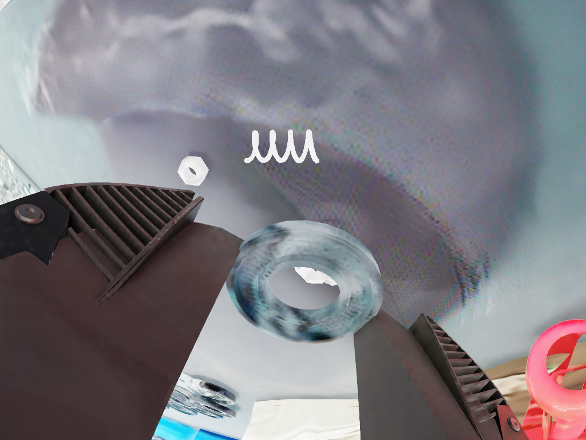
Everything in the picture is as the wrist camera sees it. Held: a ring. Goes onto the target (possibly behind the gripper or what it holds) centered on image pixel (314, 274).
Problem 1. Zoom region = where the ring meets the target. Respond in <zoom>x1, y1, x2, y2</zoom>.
<zoom>230, 140, 460, 370</zoom>
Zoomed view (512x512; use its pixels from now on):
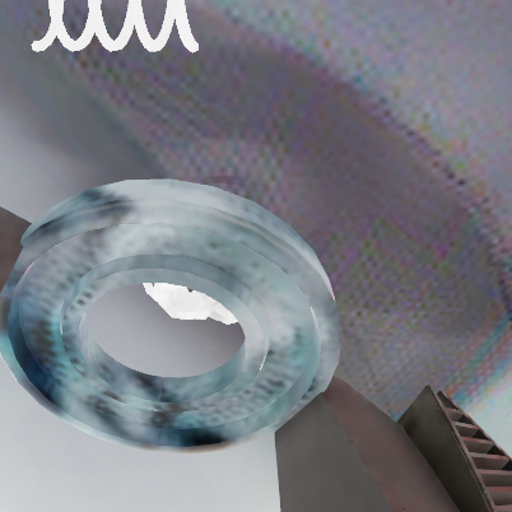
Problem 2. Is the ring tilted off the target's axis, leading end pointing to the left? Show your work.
Leading end at (166, 322)
10 mm back along its center line: (157, 375)
If it were straight, that would be at (152, 378)
The difference has a component of 3.6 px to the right
At about 7.75 px/mm, that's 3.6 / 7.75 = 0.5 mm
Its rear end leans asin(0.5 / 10) = 3° that way, so its leading end points to the left
Final answer: Yes
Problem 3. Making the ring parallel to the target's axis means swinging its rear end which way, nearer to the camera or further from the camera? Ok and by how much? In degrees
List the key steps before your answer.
Leading end at (166, 322)
10 mm back along its center line: (157, 375)
If it were straight, that would be at (152, 378)
The difference has a component of 3.7 px nearer to the camera
At about 4.57 px/mm, that's 3.7 / 4.57 = 0.8 mm
Its rear end leans asin(0.8 / 10) = 5° that way, so its leading end points further from the camera
Final answer: Further, 5°
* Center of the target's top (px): (187, 300)
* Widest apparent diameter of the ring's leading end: 333 px
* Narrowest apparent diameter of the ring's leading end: 244 px
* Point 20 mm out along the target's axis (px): (163, 411)
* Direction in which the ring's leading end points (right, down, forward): [0.14, -0.51, 0.85]
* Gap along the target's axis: 5.4 mm
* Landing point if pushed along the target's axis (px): (172, 295)
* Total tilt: 5°
